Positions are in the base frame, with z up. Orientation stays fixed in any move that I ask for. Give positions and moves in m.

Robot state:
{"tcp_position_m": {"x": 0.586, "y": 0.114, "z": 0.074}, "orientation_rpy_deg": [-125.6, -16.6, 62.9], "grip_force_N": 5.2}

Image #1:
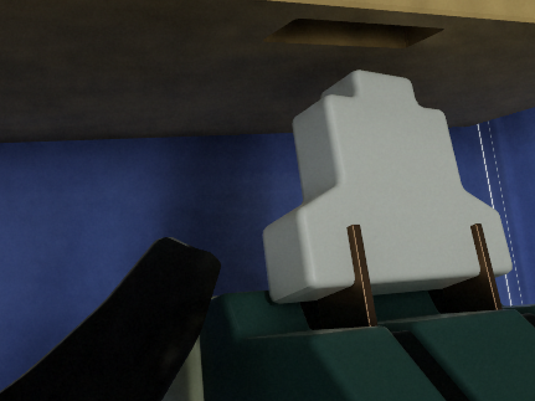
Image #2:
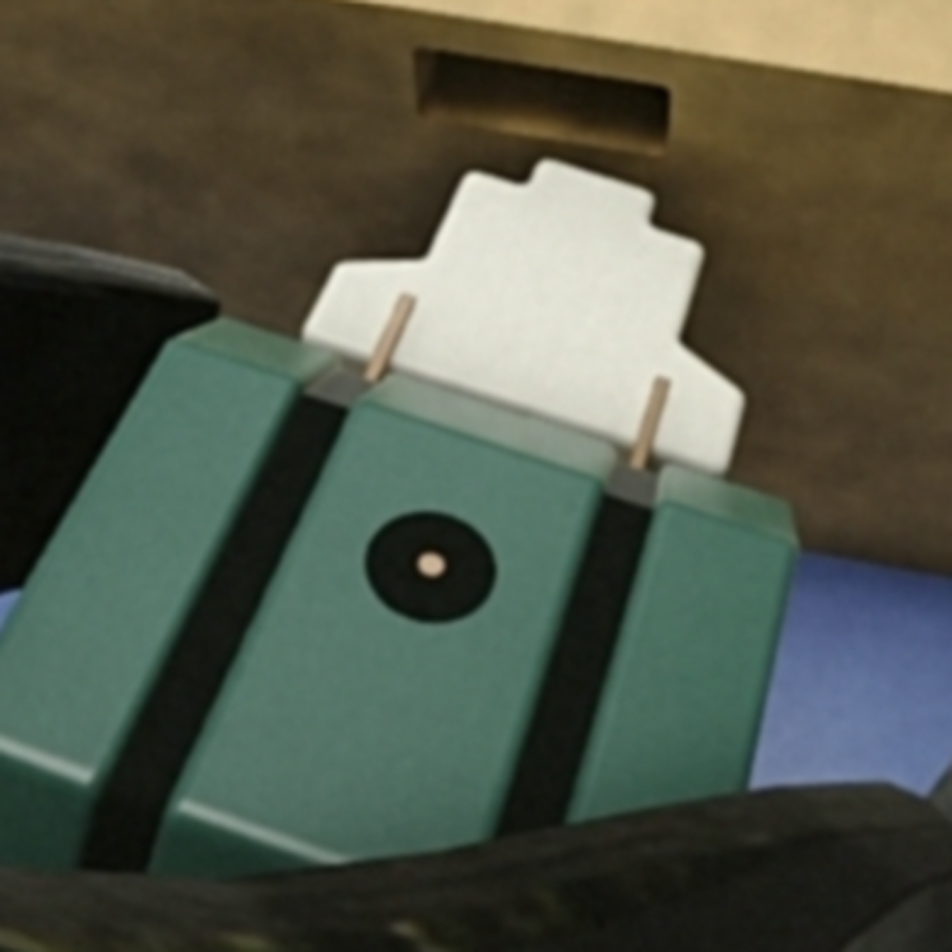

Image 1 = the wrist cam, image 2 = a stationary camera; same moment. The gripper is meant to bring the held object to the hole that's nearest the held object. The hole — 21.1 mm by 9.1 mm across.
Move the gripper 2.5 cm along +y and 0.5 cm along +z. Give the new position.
{"x": 0.586, "y": 0.139, "z": 0.079}
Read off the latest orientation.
[-125.6, -16.6, 62.9]
